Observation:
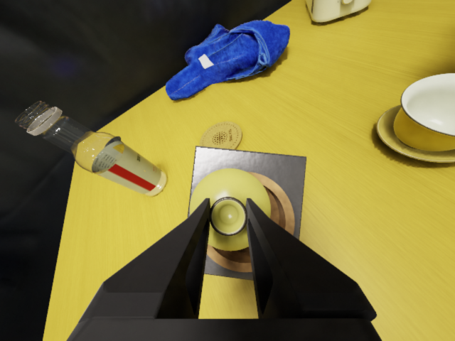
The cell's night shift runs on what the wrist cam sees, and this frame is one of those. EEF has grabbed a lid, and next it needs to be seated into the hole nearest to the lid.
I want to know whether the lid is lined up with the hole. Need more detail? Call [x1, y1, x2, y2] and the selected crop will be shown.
[180, 140, 350, 310]
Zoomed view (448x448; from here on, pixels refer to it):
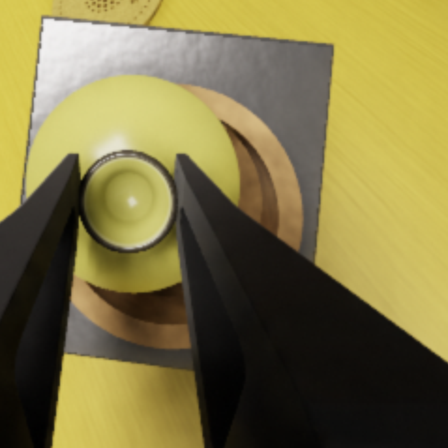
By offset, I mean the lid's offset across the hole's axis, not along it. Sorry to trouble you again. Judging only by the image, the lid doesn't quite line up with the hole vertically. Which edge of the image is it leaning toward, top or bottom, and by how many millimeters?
Top, 12.2 mm
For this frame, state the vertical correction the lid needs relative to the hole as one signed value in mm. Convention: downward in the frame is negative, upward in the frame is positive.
-12.2 mm
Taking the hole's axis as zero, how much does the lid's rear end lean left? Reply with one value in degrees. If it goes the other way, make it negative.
1
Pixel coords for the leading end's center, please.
[131, 180]
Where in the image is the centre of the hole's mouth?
[169, 214]
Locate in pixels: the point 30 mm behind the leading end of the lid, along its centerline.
[127, 199]
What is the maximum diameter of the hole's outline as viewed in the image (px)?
220 px
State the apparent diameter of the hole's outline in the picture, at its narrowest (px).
214 px
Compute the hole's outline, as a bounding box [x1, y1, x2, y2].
[63, 107, 278, 324]
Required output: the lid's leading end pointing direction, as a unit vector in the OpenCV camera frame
[0.05, 0.07, 1.00]
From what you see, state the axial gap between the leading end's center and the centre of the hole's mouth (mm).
1.4 mm
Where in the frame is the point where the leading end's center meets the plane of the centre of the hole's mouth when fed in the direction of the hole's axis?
[131, 179]
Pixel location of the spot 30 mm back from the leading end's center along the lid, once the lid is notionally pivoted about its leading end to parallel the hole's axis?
[129, 203]
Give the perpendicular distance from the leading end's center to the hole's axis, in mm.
18.3 mm
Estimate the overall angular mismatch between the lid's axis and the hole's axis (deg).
2°
